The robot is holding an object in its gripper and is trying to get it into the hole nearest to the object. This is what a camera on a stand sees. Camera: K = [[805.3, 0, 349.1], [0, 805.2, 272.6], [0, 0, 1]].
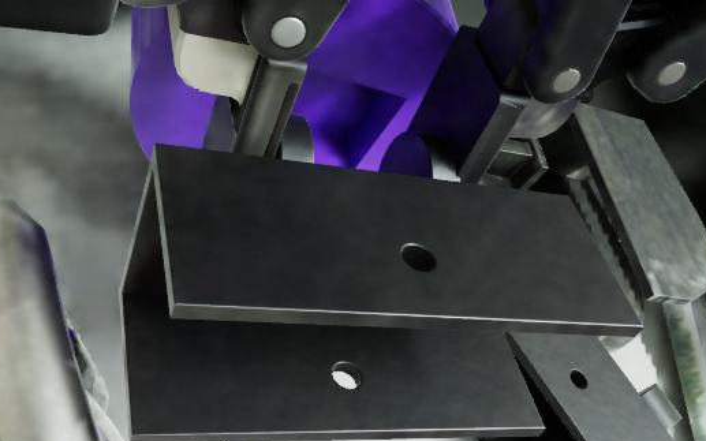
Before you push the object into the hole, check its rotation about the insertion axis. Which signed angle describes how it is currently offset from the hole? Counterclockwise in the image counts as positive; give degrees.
+6°
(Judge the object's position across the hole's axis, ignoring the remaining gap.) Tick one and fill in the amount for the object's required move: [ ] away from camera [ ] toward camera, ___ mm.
Away from camera, 7 mm
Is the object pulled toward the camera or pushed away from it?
pulled
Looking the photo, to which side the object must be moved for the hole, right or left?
Left
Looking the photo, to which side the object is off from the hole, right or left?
Right
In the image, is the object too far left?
No
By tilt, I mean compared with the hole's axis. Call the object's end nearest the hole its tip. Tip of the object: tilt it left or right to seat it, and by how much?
Right by 6°
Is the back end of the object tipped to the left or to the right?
right
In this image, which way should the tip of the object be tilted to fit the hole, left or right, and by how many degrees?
Right, 6 degrees
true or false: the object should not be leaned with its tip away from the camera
true
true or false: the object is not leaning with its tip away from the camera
false
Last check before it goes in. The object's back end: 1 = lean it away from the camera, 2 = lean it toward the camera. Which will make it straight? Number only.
1
